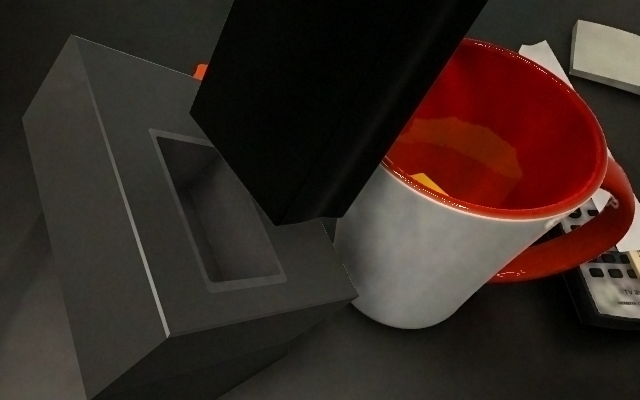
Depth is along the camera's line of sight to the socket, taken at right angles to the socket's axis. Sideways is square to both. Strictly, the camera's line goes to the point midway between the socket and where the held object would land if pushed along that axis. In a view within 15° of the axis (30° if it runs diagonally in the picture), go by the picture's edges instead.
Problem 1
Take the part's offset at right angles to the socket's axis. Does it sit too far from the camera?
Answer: Yes.

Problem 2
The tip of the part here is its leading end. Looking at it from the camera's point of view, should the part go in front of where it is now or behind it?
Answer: front

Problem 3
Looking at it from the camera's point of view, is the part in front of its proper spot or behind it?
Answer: behind

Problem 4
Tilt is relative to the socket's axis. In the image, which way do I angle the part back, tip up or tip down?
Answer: Tip up

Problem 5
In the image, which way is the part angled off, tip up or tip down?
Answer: Tip down
